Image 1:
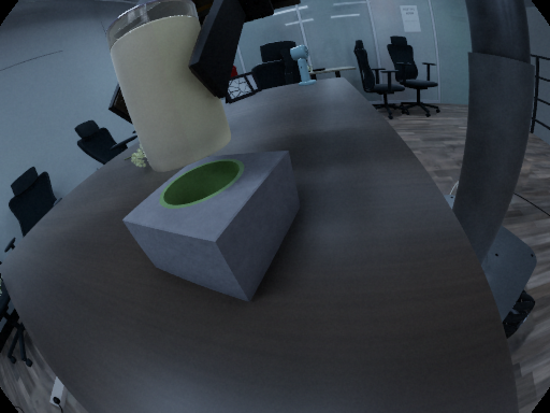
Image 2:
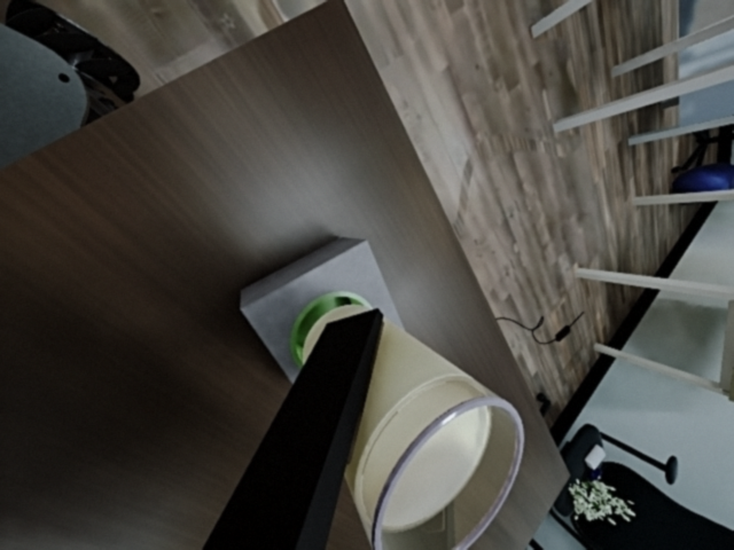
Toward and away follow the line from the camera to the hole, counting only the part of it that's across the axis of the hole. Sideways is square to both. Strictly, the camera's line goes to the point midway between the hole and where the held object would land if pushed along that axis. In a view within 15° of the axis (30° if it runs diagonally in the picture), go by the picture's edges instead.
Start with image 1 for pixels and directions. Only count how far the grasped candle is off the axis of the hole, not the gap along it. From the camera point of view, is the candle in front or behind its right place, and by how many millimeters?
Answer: In front, 1.7 mm

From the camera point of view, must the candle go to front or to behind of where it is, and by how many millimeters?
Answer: To behind, 1.7 mm

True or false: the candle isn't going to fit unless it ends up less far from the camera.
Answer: False

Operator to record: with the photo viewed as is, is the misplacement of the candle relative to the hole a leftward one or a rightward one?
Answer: Rightward

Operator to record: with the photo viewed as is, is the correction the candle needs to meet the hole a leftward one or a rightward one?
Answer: Leftward
